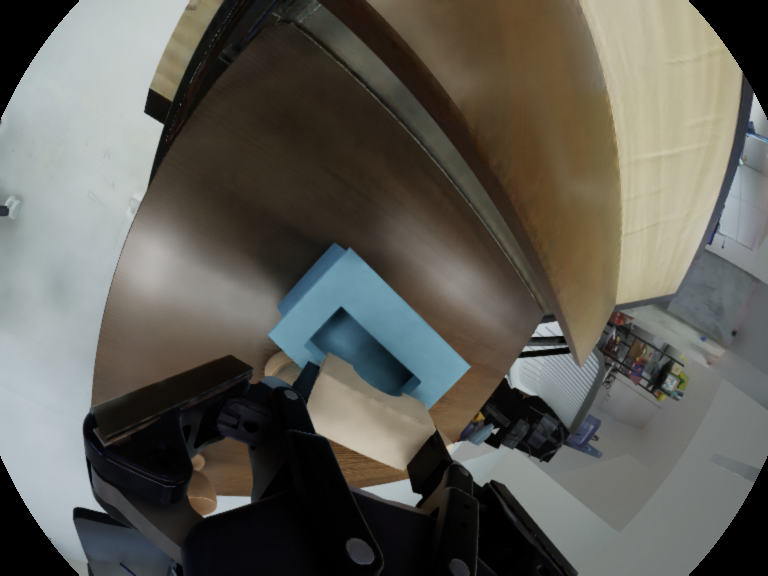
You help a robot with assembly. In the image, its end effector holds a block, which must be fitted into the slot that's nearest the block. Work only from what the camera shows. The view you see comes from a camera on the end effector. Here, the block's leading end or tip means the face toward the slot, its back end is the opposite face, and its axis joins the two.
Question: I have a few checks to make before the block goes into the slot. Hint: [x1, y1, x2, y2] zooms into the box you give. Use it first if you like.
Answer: [200, 250, 460, 510]
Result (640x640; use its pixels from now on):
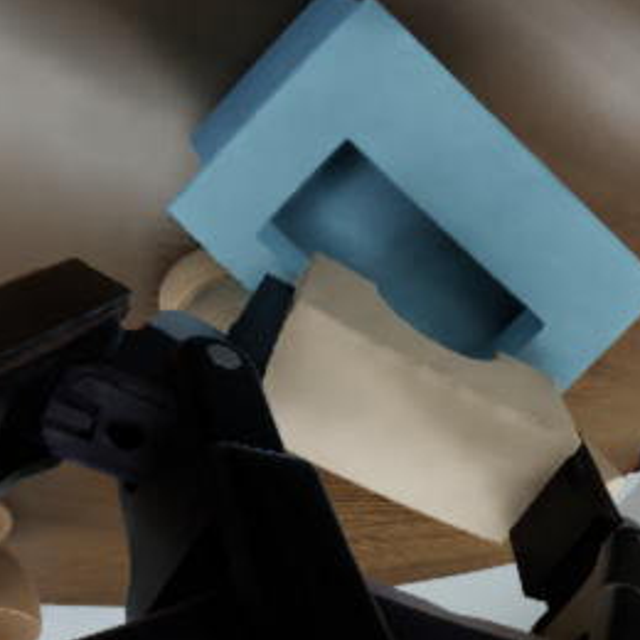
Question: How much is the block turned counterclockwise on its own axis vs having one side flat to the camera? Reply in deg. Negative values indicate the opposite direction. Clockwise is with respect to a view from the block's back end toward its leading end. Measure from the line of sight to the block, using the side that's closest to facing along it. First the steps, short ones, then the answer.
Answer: Across its leading end, its midline runs from (283, 302) to (518, 424)
Square to the camera, that would run from (268, 367) to (540, 363)
So it's rolled about 31° clockwise
Final answer: -31
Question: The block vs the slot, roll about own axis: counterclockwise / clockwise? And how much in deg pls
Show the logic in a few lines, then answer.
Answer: Across its leading end, its midline runs from (283, 302) to (518, 424)
Matched to the slot, that would run from (301, 279) to (499, 444)
So it's rolled about 13° counterclockwise
Final answer: counterclockwise, 13°
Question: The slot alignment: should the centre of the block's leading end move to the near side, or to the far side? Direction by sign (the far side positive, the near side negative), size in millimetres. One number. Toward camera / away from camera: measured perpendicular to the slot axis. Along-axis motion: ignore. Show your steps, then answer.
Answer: Leading end at (404, 368), slot at (402, 283)
Gap along the axis ≈ 3.4 mm
Pushed straight in, it lands at (404, 363)
Its miss has a component of 80.0 px to the far side
Scale that way ≈ 4.18 px/mm
Offset = 80.0 / 4.18 = 19.1 mm
Final answer: -19.1
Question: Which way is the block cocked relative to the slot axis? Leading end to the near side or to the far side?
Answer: near side
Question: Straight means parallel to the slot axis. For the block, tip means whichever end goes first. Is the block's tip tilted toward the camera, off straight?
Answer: Yes.
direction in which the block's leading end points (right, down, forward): [-0.07, -0.07, 0.99]
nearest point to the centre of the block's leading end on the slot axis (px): (402, 287)
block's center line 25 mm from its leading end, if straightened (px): (405, 418)
